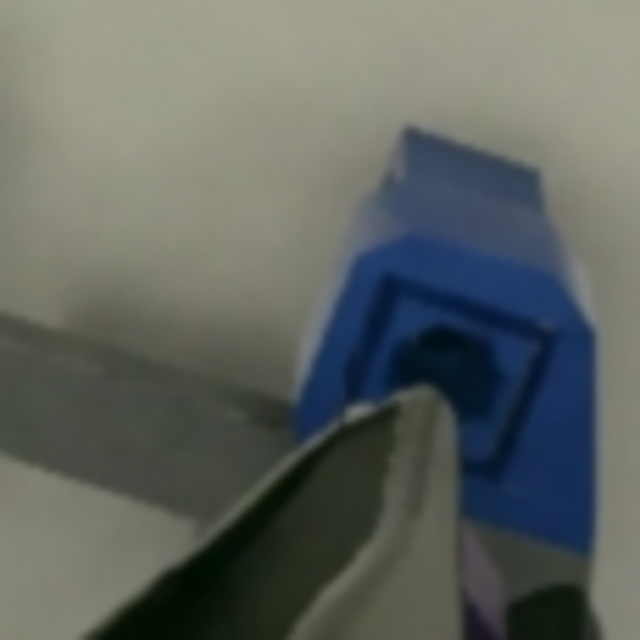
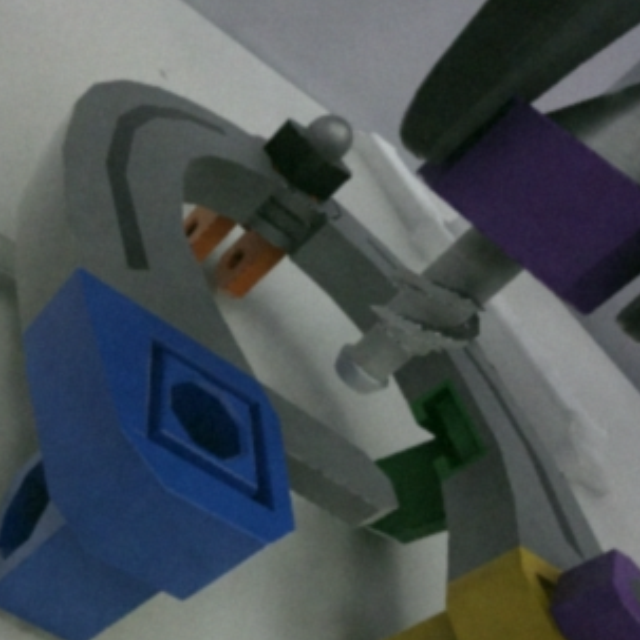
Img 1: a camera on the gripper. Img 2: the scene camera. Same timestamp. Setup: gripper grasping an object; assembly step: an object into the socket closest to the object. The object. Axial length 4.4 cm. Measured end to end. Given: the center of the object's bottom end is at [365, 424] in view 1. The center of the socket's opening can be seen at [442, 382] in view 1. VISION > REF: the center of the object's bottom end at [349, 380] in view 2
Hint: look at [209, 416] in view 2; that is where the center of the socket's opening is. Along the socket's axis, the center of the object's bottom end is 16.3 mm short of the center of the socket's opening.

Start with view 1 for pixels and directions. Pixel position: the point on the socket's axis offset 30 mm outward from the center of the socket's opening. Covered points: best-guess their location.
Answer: [444, 528]

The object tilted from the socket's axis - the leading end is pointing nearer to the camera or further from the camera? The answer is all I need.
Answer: Nearer

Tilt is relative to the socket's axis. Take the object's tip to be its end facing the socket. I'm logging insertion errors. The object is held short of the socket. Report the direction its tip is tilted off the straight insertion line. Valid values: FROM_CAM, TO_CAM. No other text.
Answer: TO_CAM

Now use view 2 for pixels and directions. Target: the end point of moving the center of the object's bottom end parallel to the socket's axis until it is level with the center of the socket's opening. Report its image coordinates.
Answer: [258, 450]

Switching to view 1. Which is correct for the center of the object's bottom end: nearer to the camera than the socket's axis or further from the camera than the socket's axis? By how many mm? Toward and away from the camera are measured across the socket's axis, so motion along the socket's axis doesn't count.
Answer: 3 mm nearer

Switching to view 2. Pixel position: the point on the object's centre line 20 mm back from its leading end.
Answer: [480, 263]

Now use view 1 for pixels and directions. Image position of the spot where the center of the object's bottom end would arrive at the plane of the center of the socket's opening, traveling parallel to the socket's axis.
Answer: [369, 352]
